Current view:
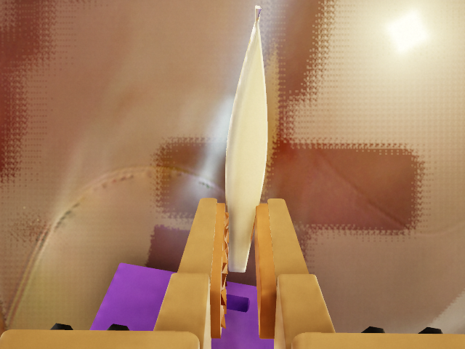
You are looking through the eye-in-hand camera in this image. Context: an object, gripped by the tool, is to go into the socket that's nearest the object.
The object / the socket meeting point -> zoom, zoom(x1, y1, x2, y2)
zoom(150, 170, 310, 330)
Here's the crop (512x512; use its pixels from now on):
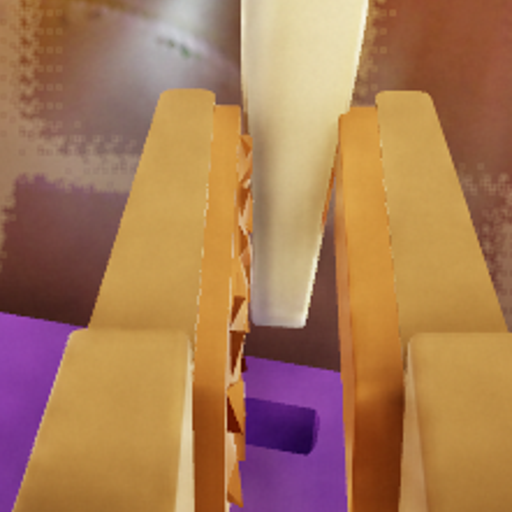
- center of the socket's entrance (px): (264, 423)
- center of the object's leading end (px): (278, 320)
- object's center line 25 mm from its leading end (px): (298, 66)
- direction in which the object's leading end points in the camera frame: [-0.06, 0.87, 0.48]
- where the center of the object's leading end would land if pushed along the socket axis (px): (271, 409)
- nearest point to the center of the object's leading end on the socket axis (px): (271, 335)
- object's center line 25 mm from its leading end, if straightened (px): (295, 107)

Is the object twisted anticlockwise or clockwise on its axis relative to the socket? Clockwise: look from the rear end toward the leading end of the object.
anticlockwise

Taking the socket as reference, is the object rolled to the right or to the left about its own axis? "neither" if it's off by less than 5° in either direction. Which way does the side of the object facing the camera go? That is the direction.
right

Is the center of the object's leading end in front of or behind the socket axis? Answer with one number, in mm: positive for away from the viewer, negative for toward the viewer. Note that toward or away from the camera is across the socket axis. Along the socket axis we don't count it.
1.6

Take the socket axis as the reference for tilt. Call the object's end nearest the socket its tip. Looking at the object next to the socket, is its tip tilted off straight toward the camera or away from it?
Its tip is tilted off toward the camera.
